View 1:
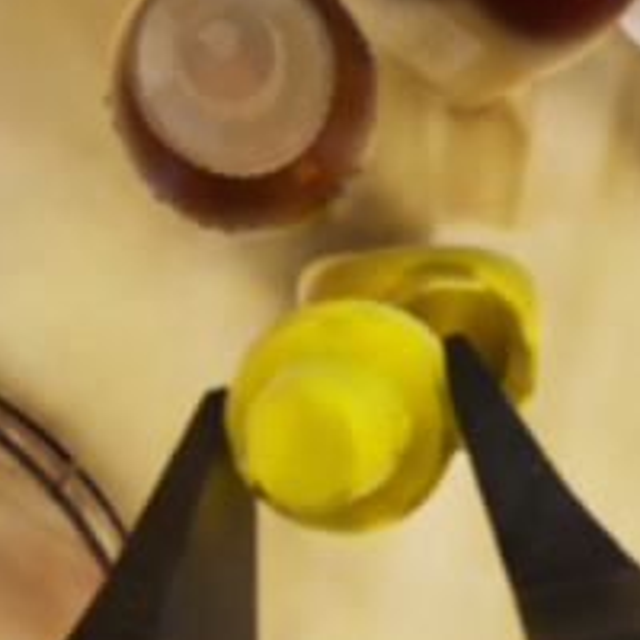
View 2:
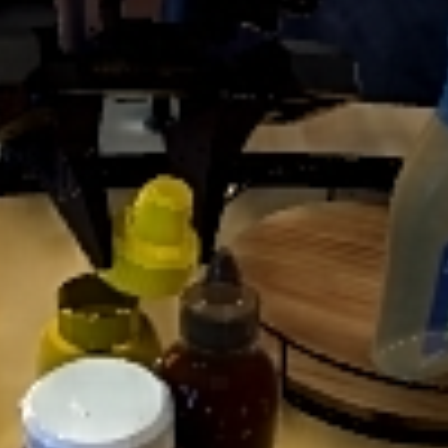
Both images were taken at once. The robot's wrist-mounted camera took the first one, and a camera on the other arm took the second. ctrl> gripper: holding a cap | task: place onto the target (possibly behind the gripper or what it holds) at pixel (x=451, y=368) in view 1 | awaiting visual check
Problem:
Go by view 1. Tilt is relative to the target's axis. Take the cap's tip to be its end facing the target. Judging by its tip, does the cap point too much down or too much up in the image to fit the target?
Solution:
down
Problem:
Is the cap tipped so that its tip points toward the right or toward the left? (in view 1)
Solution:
Its tip points toward the right.
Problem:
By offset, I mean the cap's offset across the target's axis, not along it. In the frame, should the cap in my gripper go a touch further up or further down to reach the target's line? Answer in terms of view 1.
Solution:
up
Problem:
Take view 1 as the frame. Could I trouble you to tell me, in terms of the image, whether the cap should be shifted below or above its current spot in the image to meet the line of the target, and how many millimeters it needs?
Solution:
Above, 6.0 mm
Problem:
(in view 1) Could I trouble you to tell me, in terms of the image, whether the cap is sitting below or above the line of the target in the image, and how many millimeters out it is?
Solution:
Below, 6.0 mm
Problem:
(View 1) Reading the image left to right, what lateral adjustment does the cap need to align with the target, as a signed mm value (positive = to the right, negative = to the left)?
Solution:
+19.8 mm
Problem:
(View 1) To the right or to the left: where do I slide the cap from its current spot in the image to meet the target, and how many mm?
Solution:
To the right, 19.8 mm
